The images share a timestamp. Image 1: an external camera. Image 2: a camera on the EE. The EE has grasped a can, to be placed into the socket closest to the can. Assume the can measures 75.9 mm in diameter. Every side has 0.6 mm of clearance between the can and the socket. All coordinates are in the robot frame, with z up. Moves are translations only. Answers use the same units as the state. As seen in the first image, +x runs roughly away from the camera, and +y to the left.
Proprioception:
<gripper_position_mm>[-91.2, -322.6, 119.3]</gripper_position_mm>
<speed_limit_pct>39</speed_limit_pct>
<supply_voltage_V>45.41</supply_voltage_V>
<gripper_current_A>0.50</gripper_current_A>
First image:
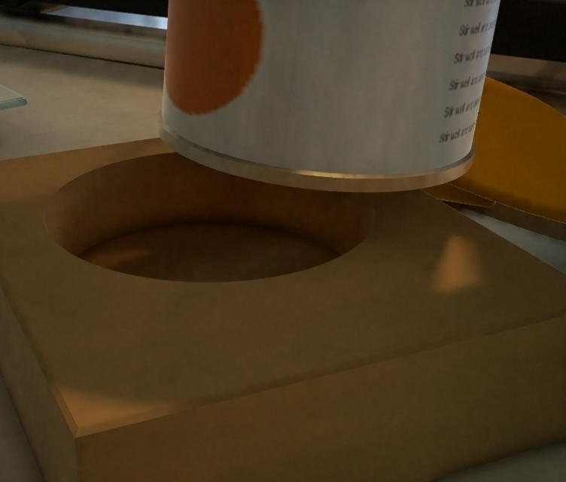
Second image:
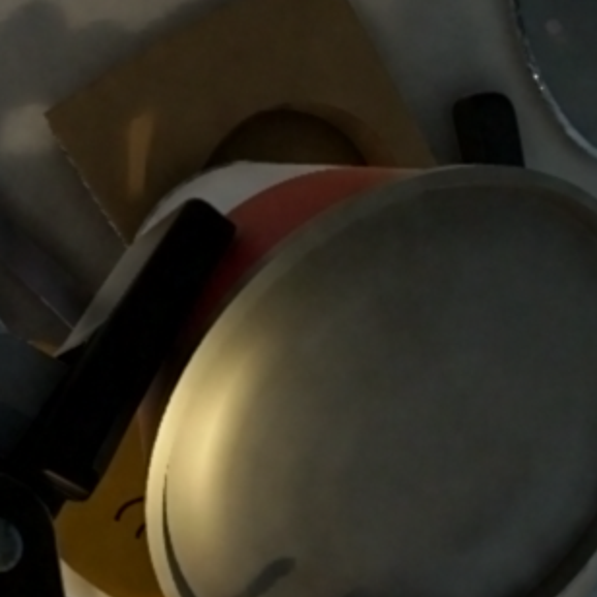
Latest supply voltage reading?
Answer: 45.41 V

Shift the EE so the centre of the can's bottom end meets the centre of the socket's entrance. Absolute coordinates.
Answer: [-107.0, -297.3, 107.7]
